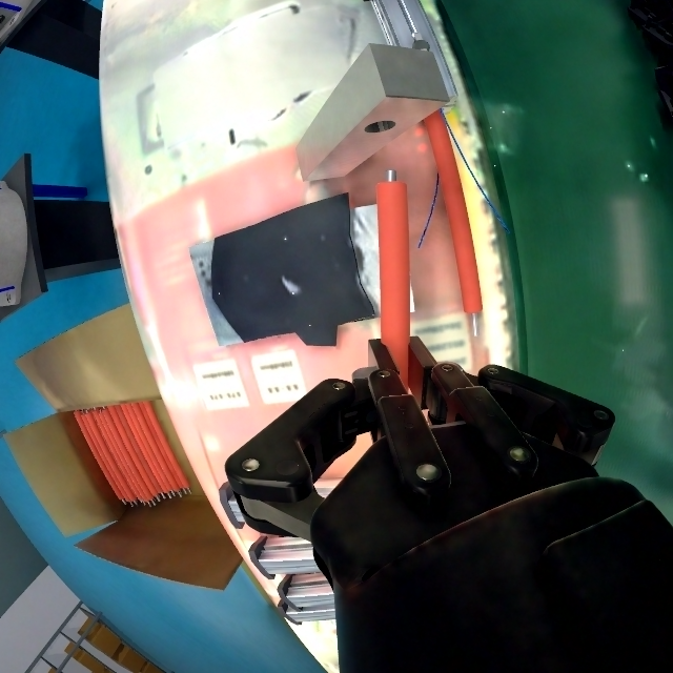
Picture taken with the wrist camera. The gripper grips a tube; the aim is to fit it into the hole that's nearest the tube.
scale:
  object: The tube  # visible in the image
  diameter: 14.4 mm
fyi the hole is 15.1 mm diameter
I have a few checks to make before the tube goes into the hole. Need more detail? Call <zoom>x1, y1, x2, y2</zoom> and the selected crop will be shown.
<zoom>290, 70, 510, 290</zoom>
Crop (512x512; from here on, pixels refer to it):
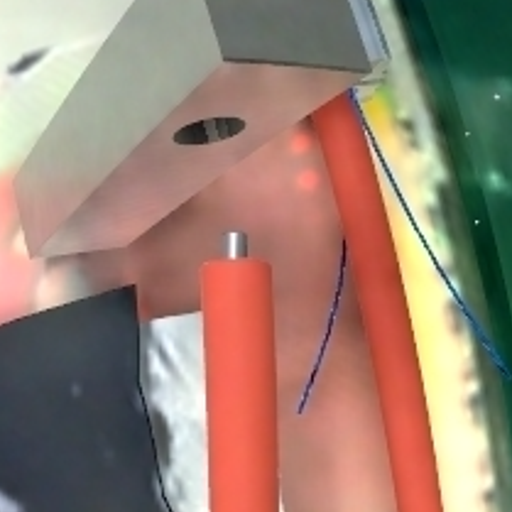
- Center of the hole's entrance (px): [209, 131]
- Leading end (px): [233, 232]
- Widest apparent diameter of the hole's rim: 75 px
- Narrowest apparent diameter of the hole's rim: 24 px
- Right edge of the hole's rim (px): [246, 123]
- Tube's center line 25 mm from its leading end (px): [239, 352]
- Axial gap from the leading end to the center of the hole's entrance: 21.7 mm
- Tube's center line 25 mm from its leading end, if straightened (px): [260, 350]
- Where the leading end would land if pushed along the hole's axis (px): [209, 137]
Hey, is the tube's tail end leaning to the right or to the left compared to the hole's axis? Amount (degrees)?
10 degrees left
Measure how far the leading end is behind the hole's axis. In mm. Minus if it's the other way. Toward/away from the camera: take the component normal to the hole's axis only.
+3.7
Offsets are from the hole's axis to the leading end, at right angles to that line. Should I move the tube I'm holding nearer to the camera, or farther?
I should move it nearer.
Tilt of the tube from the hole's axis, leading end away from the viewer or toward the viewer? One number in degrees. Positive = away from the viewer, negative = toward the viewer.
0
